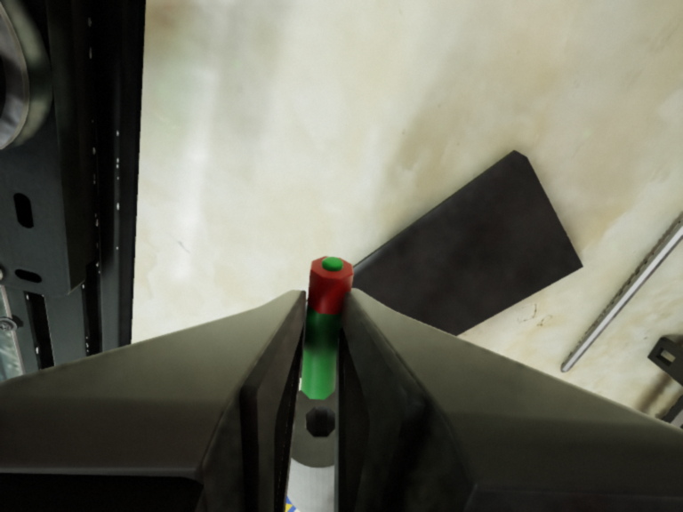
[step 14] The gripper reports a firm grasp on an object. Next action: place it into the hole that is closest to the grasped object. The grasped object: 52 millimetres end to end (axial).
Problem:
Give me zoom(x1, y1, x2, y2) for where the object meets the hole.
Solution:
zoom(180, 270, 410, 500)
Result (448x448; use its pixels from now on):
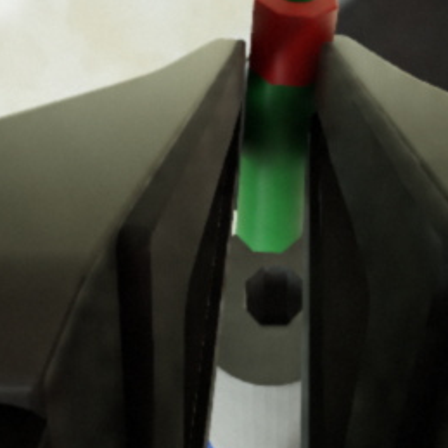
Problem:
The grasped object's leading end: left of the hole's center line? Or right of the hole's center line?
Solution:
Left
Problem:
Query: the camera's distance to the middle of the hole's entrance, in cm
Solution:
14.0 cm
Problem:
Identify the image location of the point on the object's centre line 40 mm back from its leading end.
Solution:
[289, 49]
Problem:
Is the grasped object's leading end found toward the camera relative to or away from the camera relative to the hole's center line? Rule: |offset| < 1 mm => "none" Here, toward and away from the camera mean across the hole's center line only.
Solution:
Toward
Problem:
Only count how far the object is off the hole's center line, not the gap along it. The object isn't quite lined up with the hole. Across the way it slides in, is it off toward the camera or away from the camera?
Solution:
toward
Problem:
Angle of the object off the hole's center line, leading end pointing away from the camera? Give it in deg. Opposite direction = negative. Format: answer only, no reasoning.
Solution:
-1.3
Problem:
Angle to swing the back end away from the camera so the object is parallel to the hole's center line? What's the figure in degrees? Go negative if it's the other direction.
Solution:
-1.3
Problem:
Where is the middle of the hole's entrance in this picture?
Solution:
[274, 294]
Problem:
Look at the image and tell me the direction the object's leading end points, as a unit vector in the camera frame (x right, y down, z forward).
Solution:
[-0.12, 0.87, 0.47]
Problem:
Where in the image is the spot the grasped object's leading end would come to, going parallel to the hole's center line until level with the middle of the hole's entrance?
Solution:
[268, 308]
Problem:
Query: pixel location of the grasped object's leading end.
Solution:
[268, 224]
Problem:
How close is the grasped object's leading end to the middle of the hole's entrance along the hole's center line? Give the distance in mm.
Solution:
27.3 mm
